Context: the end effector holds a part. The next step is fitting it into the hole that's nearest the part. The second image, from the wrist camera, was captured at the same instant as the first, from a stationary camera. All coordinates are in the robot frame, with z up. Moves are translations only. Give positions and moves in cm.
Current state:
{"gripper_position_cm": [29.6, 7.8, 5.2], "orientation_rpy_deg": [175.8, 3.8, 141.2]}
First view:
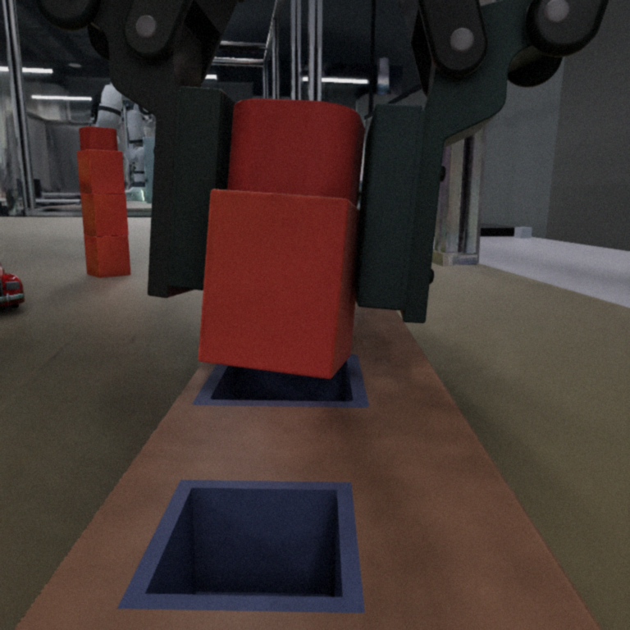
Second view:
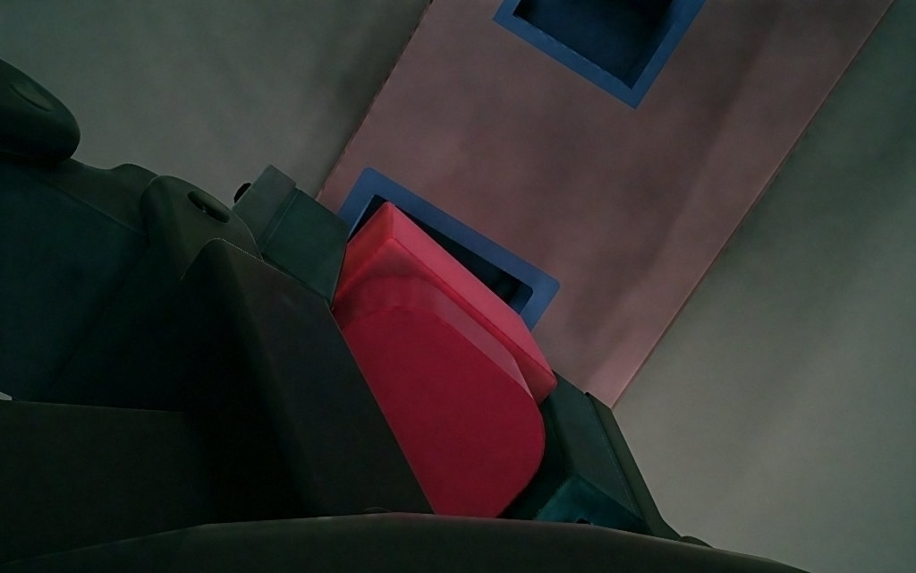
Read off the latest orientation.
[175.8, 3.8, 141.2]
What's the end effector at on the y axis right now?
7.8
